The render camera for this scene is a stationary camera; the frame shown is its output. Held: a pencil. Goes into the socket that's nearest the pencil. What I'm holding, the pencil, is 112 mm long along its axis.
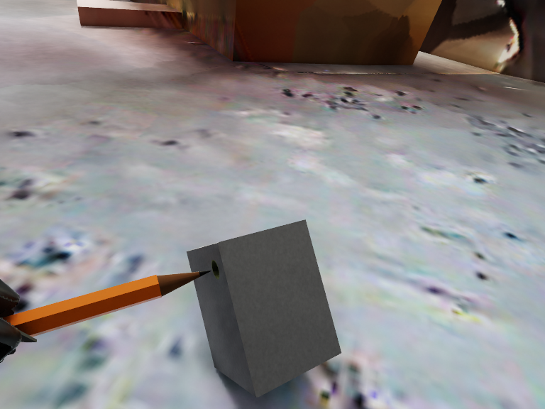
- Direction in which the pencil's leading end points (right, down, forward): [0.90, -0.21, 0.38]
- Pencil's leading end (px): (210, 270)
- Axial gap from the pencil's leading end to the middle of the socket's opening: 0.1 mm
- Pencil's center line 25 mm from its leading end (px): (132, 293)
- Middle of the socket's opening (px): (215, 269)
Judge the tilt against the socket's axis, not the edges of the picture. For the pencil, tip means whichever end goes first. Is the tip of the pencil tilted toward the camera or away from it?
toward
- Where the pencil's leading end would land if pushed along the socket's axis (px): (211, 270)
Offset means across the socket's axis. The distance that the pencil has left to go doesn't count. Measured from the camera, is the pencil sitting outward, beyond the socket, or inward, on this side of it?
Outward
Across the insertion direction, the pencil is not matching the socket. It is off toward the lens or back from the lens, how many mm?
Back from the lens, 4.6 mm.
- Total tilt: 7°
